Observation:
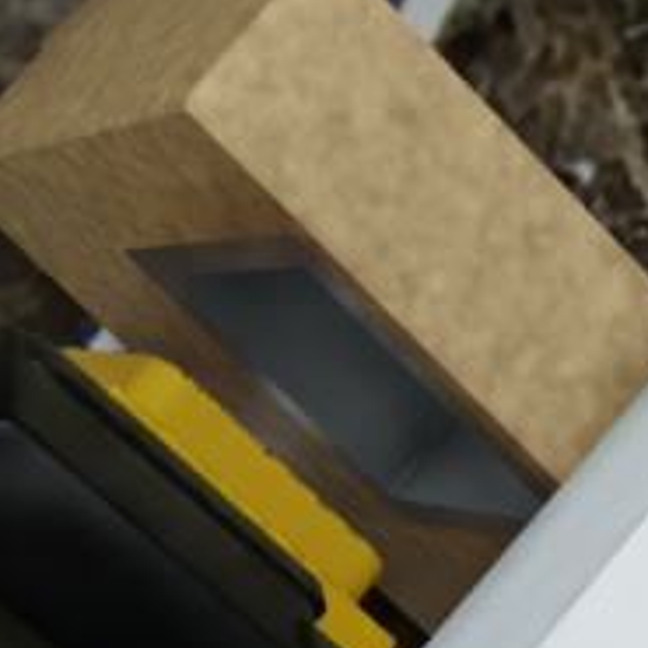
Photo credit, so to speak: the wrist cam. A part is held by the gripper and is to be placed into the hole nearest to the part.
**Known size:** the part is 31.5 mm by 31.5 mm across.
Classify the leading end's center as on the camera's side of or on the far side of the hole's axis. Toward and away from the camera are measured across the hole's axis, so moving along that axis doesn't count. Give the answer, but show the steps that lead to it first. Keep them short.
Leading end at (218, 452), hole at (352, 393)
Gap along the axis ≈ 14.3 mm
Pushed straight in, it lands at (322, 324)
Its miss has a component of 35.3 px towards the camera
Scale that way ≈ 3.14 px/mm
Offset = 35.3 / 3.14 = 11.2 mm
=> Camera's side
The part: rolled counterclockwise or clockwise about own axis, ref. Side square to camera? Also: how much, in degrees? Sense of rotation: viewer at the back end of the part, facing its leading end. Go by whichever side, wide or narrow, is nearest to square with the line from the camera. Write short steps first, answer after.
Across its leading end, its midline runs from (106, 348) to (326, 552)
Square to the camera, that would run from (94, 353) to (344, 552)
So it's rolled about 21° clockwise
=> 21° clockwise
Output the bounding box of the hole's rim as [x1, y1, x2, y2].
[163, 267, 565, 525]
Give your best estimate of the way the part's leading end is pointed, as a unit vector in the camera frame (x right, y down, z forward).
[0.61, -0.74, 0.28]
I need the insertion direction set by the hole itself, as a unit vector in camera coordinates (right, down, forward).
[0.62, -0.73, 0.29]
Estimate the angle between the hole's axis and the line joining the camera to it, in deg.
74
